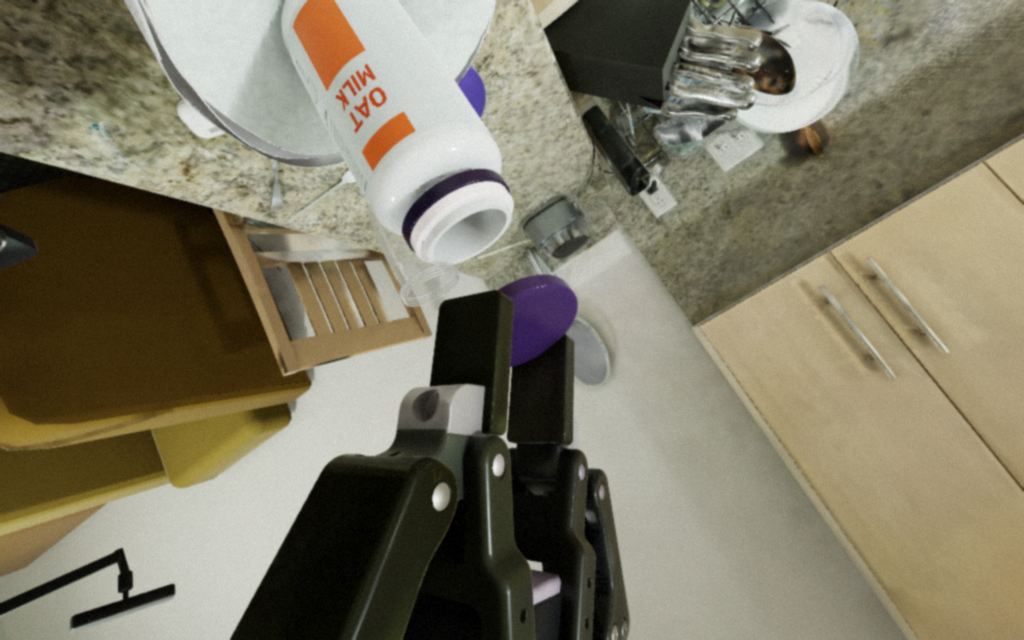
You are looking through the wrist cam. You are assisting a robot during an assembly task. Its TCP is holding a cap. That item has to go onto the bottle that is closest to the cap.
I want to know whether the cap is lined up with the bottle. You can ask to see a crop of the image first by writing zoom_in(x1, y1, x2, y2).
zoom_in(390, 110, 650, 370)
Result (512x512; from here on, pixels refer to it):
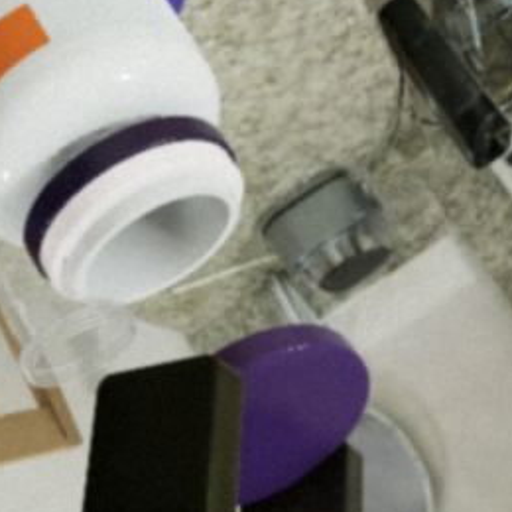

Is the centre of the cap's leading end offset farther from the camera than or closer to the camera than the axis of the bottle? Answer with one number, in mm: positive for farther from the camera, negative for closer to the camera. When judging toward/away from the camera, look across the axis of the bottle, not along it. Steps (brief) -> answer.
Leading end at (255, 412), bottle at (160, 251)
Gap along the axis ≈ 32.7 mm
Pushed straight on, it lands at (159, 251)
Its miss has a component of 0.5 px farther from the camera
Scale that way ≈ 2.46 px/mm
Offset = 0.5 / 2.46 = 0.2 mm
So: 0.2

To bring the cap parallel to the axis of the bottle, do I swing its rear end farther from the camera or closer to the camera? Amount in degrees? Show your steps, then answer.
If it were straight, the cap would be seen about 79° from end-on
It's seen about 56° from end-on
Its rear end leans 79 - 56 = 23° closer to the camera, so its leading end points farther from the camera
So: 23° farther

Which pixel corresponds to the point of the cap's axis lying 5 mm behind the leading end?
(269, 434)

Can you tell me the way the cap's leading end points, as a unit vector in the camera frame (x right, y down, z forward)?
[-0.43, -0.71, 0.56]

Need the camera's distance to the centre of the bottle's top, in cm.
14.3 cm

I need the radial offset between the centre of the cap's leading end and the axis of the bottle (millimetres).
0.2
